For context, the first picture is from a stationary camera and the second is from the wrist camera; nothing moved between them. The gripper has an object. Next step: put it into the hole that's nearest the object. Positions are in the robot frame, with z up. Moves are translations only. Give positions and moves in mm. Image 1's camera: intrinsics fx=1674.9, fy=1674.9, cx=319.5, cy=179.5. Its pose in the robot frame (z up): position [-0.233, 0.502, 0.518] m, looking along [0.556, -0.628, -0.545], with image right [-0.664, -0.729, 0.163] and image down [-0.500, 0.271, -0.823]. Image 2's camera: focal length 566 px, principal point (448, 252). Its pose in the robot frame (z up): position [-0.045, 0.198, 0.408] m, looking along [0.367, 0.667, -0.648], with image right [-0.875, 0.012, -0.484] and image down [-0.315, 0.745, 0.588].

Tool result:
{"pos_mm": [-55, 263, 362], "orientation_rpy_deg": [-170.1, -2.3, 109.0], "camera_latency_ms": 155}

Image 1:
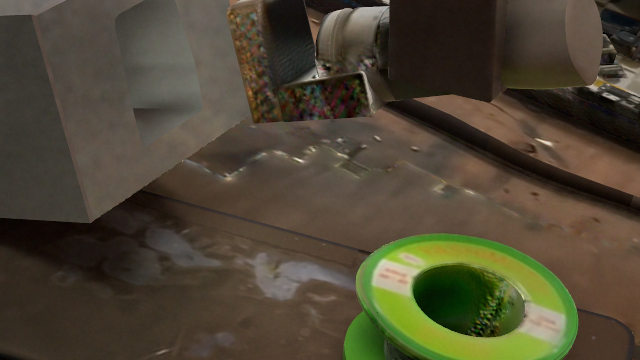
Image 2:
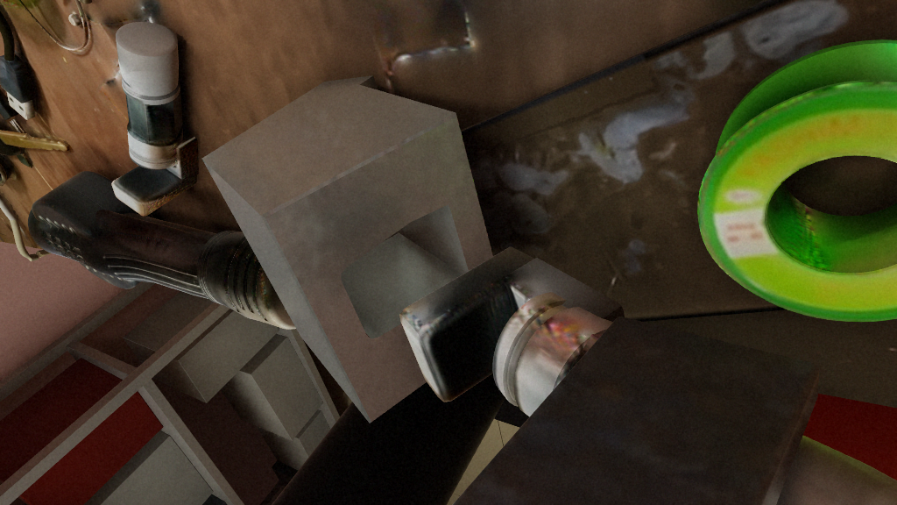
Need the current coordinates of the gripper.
[-55, 263, 362]
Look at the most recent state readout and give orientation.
[-170.1, -2.3, 109.0]
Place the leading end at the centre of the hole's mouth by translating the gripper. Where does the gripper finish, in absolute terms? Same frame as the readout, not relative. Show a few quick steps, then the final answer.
Now at [-55, 263, 362]
Move by [20, 9, -11]
x: -55 + 20 = -35
y: 263 + 9 = 272
z: 362 - 11 = 351
So: [-35, 272, 351]
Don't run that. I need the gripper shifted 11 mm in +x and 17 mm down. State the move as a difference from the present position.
[11, 0, -17]
